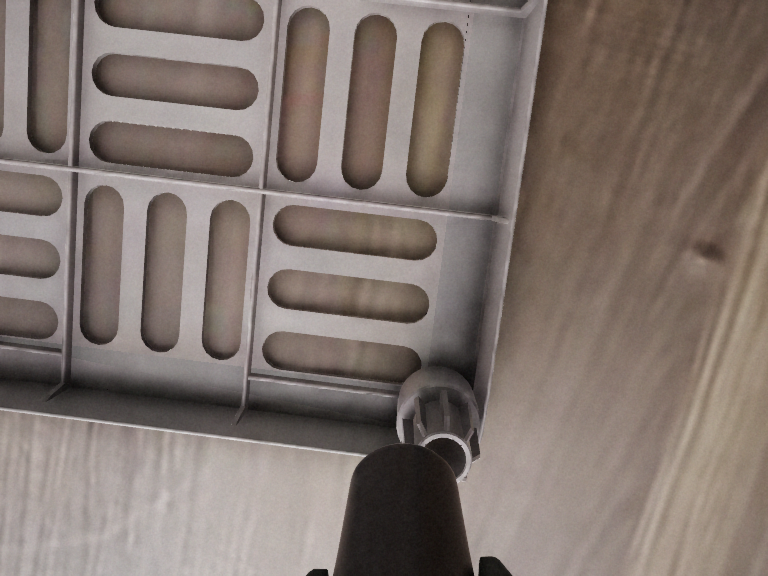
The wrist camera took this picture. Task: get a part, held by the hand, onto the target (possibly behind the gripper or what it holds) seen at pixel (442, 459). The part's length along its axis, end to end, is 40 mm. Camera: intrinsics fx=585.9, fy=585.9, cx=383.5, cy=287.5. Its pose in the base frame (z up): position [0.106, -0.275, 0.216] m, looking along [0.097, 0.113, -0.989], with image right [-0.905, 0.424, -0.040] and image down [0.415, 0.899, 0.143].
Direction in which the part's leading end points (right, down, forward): [0.03, -0.36, 0.93]
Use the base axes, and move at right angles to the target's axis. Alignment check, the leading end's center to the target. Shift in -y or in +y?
+y
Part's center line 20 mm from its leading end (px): [403, 558]
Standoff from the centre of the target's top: 18.8 mm
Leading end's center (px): [403, 484]
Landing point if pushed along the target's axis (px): [404, 447]
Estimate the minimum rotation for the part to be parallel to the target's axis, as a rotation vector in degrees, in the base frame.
[12, -5, 0]
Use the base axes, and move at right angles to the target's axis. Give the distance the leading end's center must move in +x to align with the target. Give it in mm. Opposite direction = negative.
-7.4
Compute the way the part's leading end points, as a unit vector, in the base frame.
[-0.09, -0.20, -0.98]
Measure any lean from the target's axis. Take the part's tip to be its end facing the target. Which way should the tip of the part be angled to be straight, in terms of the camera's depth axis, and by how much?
Away from the camera, 13°
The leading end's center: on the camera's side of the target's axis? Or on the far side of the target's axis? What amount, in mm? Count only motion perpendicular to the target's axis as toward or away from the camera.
Camera's side, 3.5 mm
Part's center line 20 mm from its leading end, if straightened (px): [402, 537]
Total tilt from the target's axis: 13°
